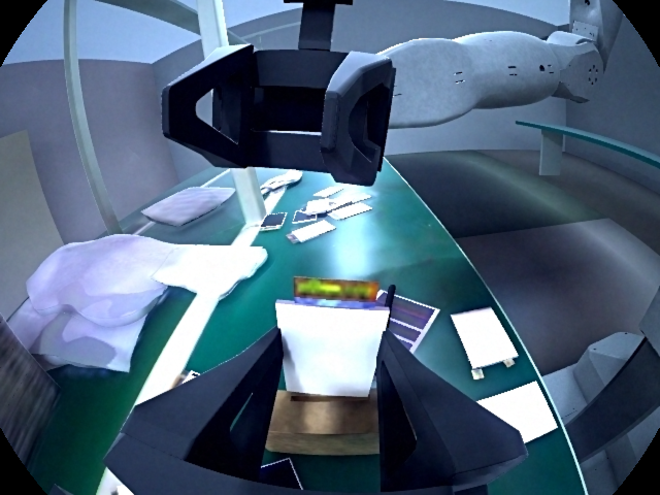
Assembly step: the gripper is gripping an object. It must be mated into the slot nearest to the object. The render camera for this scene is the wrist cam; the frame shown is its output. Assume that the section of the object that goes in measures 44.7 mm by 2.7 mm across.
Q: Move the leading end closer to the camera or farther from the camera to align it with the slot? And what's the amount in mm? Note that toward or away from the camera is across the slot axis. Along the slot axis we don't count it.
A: 0 mm

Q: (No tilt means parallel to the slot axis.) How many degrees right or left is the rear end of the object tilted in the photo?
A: 12° right.

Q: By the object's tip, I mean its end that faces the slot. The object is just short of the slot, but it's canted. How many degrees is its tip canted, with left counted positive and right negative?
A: +12°
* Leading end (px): [327, 393]
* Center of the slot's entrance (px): [329, 398]
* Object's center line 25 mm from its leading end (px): [329, 366]
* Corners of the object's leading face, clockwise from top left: [287, 387], [367, 393], [367, 397], [286, 390]
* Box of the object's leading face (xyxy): [286, 387, 367, 397]
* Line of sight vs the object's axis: 32°
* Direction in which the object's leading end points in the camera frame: [-0.05, 0.90, 0.44]
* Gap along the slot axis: 7 mm
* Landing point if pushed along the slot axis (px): [329, 398]
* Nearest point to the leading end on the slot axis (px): [327, 393]
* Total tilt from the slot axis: 12°
